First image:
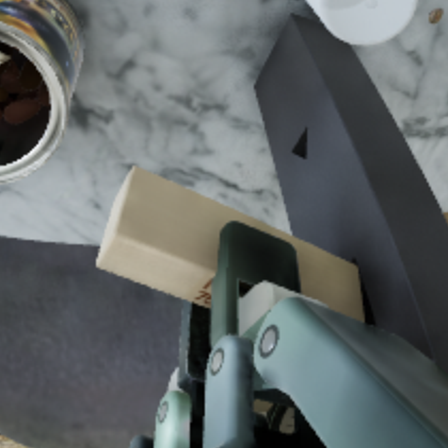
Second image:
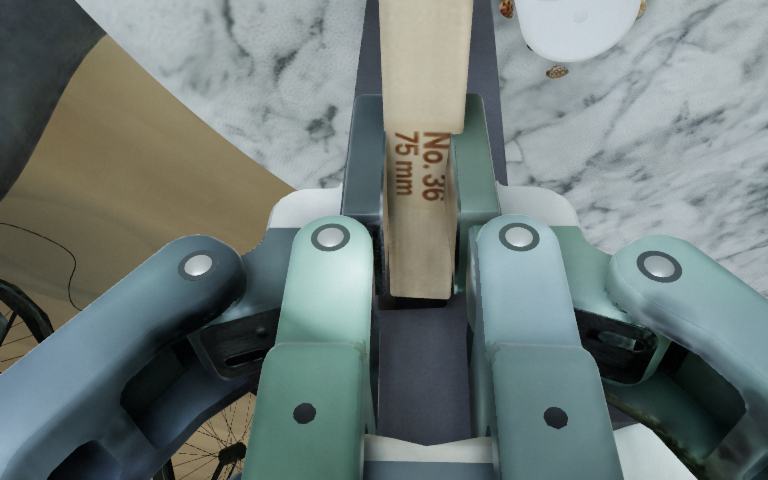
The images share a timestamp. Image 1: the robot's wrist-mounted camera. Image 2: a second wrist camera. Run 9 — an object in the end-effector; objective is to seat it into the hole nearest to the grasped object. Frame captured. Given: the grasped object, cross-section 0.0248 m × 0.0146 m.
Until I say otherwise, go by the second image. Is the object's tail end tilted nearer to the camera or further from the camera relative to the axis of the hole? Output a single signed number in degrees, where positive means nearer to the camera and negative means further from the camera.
-7
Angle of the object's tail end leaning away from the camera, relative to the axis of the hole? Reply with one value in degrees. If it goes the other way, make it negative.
7
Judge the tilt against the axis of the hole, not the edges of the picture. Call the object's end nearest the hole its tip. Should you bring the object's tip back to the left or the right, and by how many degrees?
The right, 11°
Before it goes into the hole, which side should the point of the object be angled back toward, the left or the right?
It should be angled back toward the right.
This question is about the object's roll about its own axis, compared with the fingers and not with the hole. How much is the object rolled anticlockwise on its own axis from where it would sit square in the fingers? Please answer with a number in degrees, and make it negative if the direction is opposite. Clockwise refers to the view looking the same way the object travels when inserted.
-4
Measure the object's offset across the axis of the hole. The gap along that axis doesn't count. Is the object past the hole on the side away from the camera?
No
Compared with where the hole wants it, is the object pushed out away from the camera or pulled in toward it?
Pulled in
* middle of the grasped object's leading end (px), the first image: (347, 309)
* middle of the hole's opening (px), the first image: (351, 307)
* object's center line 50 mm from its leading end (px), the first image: (201, 249)
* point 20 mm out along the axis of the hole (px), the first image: (296, 301)
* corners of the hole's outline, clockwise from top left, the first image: (355, 256), (378, 332), (346, 360), (327, 287)
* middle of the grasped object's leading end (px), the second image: (422, 261)
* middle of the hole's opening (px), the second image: (413, 262)
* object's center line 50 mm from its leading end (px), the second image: (426, 89)
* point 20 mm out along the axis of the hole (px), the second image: (399, 217)
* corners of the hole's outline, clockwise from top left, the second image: (383, 222), (446, 217), (447, 307), (377, 310)
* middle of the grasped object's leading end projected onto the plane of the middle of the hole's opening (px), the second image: (425, 270)
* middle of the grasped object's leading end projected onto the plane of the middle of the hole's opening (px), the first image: (358, 310)
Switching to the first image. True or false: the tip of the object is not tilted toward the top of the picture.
True
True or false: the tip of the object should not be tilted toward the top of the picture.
False
